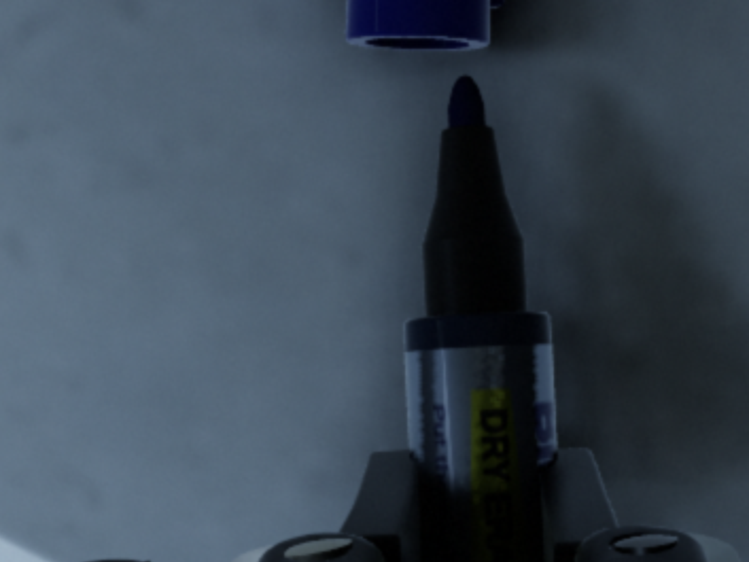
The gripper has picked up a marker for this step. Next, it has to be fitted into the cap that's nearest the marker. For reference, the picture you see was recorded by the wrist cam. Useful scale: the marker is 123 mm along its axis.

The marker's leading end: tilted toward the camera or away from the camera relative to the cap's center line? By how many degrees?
Away, 10°
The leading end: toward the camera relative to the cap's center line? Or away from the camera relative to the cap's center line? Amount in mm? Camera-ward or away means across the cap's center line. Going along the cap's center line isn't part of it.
Unclear from this view: somewhere between 10.0 mm toward and 1.0 mm away. I'd look again from closer, or from another side.
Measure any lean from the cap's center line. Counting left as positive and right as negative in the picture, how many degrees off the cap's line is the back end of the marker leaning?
-5°
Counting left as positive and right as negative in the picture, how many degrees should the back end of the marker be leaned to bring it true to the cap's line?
5°
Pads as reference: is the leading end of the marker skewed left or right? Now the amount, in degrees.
Left, 1°
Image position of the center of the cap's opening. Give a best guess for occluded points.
[417, 43]
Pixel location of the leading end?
[464, 75]
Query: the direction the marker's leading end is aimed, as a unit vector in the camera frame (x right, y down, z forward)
[-0.05, -1.00, -0.02]
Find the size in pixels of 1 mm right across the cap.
7.7
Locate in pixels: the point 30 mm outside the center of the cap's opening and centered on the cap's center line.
[411, 276]
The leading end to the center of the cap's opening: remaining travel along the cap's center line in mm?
4.2 mm
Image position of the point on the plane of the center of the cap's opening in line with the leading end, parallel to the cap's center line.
[465, 39]
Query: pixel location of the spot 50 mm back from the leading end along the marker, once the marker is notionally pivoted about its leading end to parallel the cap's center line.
[451, 462]
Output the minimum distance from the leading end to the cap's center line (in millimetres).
8.3 mm
